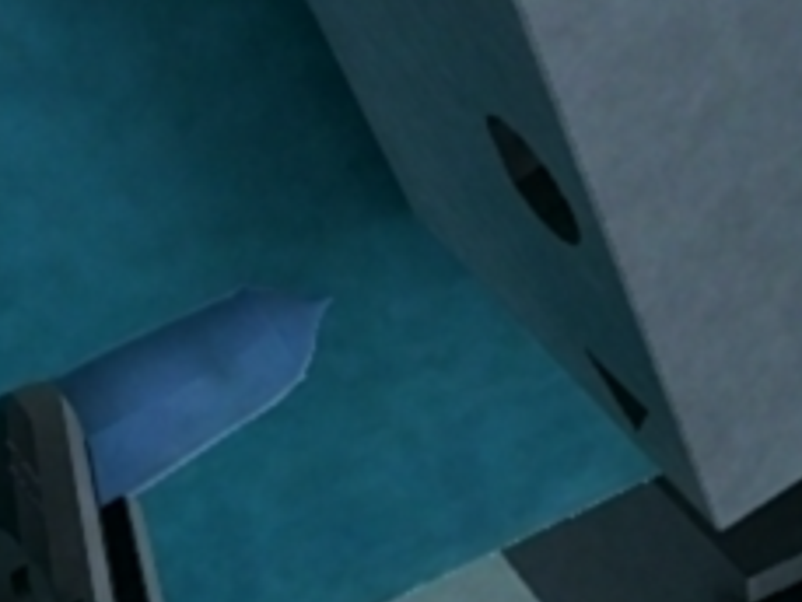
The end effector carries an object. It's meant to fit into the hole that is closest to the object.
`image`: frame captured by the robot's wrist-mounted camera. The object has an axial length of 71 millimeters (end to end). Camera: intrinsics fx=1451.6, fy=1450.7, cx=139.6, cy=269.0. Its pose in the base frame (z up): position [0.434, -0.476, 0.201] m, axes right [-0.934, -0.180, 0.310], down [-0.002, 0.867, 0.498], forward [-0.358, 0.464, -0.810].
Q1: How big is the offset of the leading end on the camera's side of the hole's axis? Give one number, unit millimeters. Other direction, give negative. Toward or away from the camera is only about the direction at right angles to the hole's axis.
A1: -4.4

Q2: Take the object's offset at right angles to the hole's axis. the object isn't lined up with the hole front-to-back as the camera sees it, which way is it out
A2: back, away from the camera

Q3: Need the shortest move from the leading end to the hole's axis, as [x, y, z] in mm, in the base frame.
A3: [1.0, -1.2, 4.5]

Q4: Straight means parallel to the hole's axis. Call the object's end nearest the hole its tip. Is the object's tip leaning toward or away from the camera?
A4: It's leaning away from the camera.

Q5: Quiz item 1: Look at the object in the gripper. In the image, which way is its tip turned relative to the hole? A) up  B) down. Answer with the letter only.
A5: B

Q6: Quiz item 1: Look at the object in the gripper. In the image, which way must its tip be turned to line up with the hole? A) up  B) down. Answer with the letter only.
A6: A

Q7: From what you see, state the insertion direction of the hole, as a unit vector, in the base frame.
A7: [-0.76, -0.65, 0.00]

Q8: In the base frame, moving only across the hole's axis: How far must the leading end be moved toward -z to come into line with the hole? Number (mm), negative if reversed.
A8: -4.5
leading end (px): (334, 295)
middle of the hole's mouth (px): (531, 181)
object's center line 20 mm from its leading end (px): (191, 379)
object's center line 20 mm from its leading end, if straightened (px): (197, 388)
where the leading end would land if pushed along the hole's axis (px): (516, 173)
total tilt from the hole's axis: 5°
